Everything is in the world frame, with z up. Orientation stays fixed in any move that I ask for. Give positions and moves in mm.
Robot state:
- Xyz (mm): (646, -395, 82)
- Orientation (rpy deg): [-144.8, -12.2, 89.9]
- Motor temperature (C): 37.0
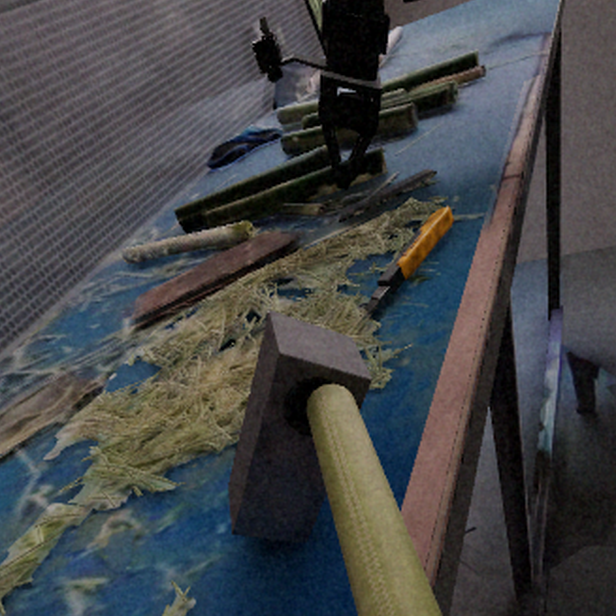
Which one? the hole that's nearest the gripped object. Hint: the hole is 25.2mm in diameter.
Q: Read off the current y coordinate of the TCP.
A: -395 mm
